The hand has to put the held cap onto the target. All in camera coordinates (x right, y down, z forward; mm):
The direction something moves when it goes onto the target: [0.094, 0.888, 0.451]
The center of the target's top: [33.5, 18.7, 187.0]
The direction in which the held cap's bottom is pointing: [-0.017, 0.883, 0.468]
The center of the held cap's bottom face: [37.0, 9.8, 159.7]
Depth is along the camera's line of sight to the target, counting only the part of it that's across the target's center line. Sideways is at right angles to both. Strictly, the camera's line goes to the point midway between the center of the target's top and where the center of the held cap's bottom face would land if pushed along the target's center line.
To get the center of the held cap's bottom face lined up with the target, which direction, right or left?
left
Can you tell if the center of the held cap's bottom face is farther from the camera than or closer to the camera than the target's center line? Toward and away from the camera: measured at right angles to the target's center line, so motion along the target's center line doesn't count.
closer
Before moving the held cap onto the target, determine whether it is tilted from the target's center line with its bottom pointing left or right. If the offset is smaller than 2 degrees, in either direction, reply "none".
left
